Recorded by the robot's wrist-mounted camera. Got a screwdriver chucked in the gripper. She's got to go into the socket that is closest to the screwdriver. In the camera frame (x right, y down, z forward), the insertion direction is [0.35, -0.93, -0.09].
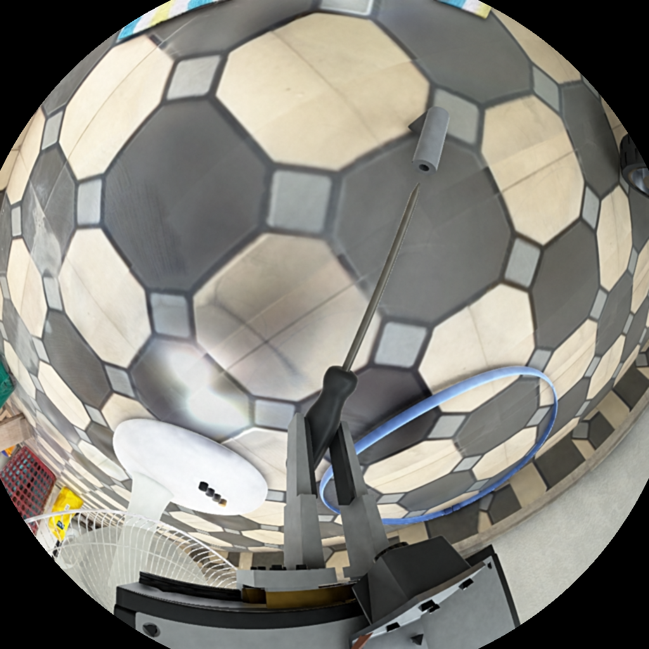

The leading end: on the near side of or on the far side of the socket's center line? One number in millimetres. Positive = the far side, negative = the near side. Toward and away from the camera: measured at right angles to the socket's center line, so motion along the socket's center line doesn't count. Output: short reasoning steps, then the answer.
Leading end at (418, 183), socket at (423, 167)
Gap along the axis ≈ 7.8 mm
Pushed straight in, it lands at (422, 172)
Its miss has a component of 5.3 px to the far side
Scale that way ≈ 1.02 px/mm
Offset = 5.3 / 1.02 = 5.2 mm
=> 5.2
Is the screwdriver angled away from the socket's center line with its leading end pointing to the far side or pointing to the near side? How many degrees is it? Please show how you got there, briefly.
If it were straight, the screwdriver would be seen about 57° from end-on
It's seen about 59° from end-on
Its back end leans 59 - 57 = 2° to the far side, so its leading end points to the near side
=> near side, 2°
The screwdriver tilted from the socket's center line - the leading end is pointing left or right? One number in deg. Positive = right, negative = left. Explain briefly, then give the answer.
Leading end at (418, 183)
50 mm back along its center line: (388, 266)
If it were straight, that would be at (391, 266)
The difference has a component of 2.7 px left
At about 2.06 px/mm, that's 2.7 / 2.06 = 1.3 mm
Its back end leans asin(1.3 / 50) = 1° that way, so its leading end points right
=> 1
